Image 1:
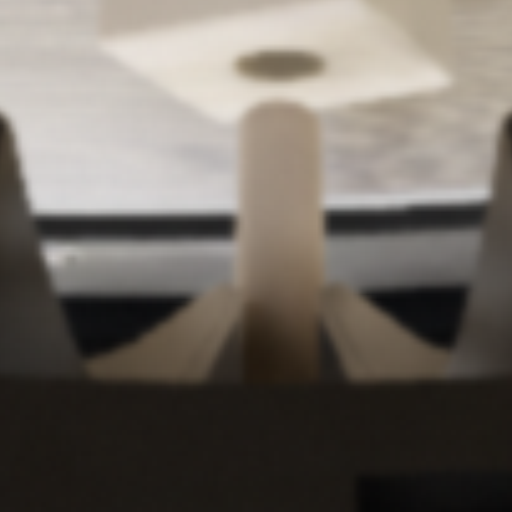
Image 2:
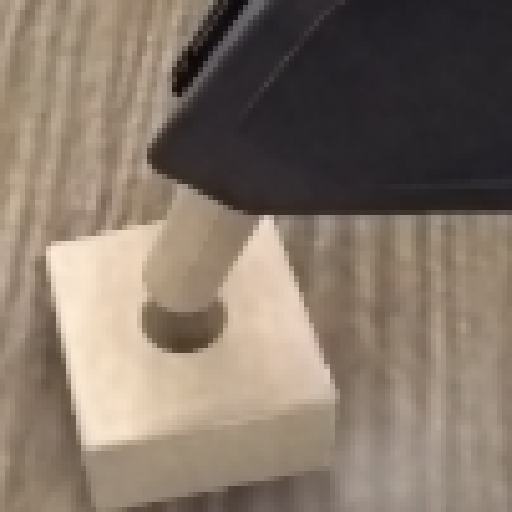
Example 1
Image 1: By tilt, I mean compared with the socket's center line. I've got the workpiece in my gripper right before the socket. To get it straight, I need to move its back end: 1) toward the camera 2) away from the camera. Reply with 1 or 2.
2
